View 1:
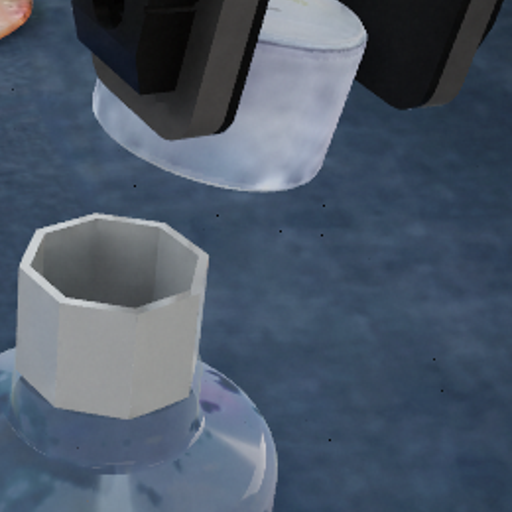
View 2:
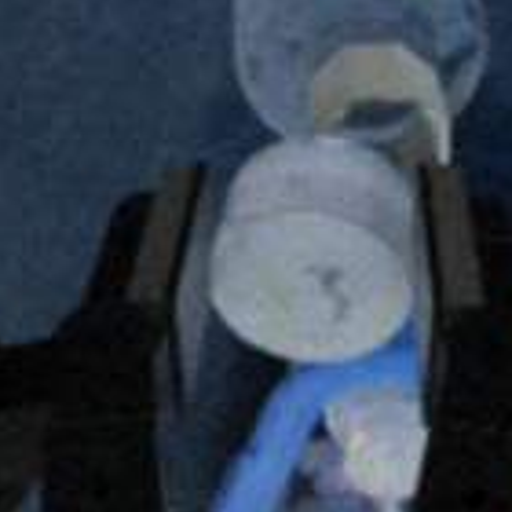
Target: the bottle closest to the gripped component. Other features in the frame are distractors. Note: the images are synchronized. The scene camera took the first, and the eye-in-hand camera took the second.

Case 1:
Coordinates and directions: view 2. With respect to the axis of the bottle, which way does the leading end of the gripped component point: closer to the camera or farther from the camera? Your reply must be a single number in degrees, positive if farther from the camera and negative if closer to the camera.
5.7
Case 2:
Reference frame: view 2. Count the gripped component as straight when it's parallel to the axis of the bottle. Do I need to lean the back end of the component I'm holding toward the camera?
No.
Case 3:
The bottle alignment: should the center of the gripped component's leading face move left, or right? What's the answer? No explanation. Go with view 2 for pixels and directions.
right
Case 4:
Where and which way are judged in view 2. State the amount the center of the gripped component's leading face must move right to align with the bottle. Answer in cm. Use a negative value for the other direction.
1.21
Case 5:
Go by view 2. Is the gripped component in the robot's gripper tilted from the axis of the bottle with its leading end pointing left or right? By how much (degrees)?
right, 9.7°
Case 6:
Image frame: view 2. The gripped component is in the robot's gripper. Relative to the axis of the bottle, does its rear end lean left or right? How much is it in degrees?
left, 9.7°
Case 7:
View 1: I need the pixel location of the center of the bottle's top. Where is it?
[116, 259]
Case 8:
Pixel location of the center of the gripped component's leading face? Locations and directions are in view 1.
[204, 137]
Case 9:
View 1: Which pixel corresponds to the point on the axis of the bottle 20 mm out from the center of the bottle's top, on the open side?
[126, 133]
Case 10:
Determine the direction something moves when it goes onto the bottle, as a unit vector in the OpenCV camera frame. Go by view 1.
[-0.05, 0.87, 0.49]
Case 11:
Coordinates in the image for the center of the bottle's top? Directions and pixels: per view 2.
[381, 152]
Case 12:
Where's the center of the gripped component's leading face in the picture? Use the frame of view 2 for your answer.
[322, 212]
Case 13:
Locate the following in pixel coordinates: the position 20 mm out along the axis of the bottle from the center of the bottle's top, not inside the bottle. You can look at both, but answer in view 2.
[395, 223]
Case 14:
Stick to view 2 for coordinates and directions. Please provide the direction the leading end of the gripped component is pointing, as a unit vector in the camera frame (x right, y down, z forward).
[0.15, -0.52, 0.84]
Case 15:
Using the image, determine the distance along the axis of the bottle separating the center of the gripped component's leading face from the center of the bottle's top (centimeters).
1.74 cm
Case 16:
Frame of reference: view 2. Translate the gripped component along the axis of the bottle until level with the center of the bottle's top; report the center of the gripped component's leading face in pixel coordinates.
[315, 150]
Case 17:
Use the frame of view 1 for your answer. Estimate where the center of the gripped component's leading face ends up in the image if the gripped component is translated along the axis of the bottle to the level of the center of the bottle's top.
[192, 243]
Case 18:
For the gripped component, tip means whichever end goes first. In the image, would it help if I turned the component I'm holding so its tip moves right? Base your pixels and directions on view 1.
Yes
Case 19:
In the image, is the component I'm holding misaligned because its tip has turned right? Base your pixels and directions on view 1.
No
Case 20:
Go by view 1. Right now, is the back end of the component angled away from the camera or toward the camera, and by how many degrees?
Away from the camera, 3.0 degrees
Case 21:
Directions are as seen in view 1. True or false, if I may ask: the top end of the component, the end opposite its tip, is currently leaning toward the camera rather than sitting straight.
False
